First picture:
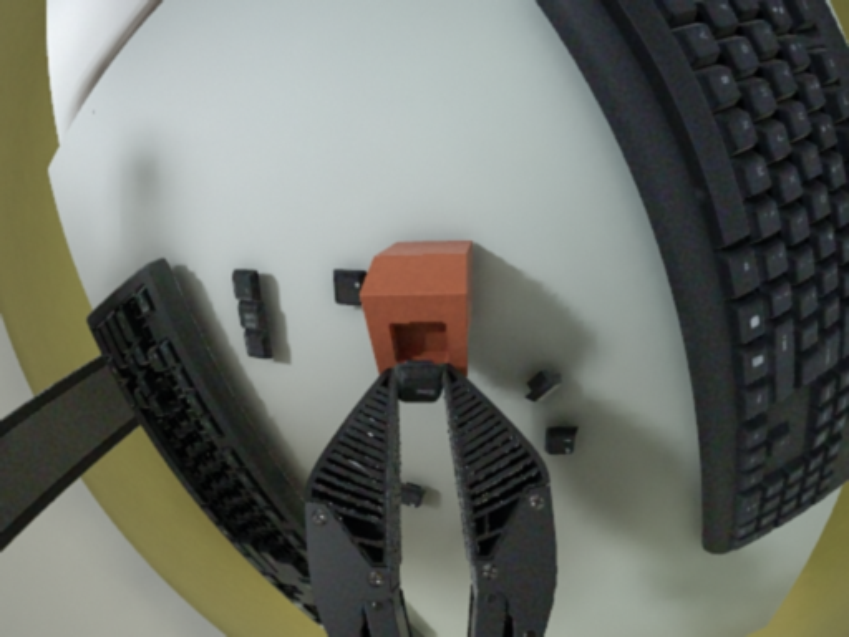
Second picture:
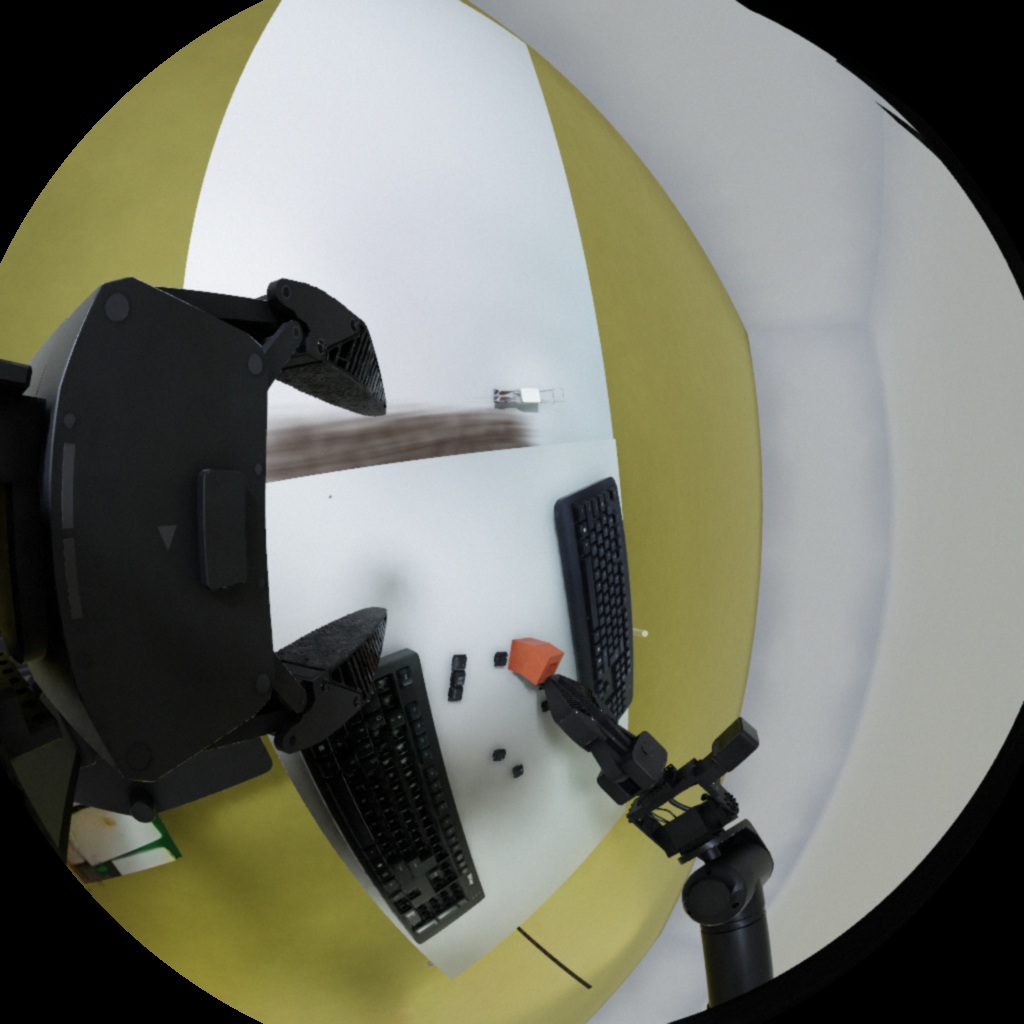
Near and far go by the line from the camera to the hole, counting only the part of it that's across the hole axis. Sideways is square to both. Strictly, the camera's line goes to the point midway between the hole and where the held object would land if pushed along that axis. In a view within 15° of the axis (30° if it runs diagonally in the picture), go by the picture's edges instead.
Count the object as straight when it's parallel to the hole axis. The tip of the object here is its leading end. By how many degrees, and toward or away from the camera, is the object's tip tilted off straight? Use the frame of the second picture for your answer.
8 degrees, toward the camera.
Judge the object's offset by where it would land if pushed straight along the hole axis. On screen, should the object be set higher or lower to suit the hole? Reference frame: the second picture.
higher
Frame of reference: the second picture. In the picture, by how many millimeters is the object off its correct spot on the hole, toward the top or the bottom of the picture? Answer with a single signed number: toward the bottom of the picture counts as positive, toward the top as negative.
+9.6 mm
